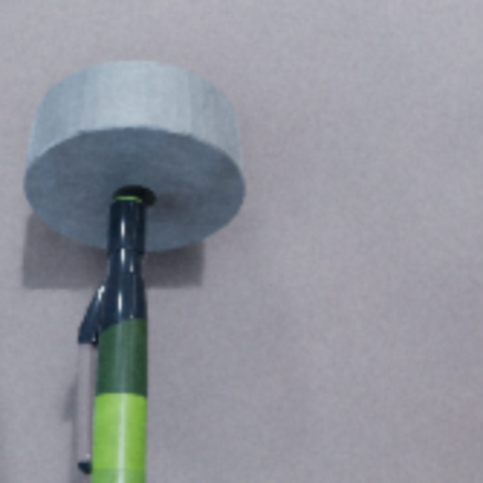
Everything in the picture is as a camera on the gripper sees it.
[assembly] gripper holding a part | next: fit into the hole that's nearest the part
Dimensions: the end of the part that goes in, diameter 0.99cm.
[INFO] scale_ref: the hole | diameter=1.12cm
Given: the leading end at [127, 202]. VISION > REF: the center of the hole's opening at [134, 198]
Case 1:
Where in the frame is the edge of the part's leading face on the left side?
[112, 202]
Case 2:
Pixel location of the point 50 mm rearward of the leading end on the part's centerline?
[121, 391]
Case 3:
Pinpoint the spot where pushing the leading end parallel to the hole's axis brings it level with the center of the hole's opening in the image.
[127, 202]
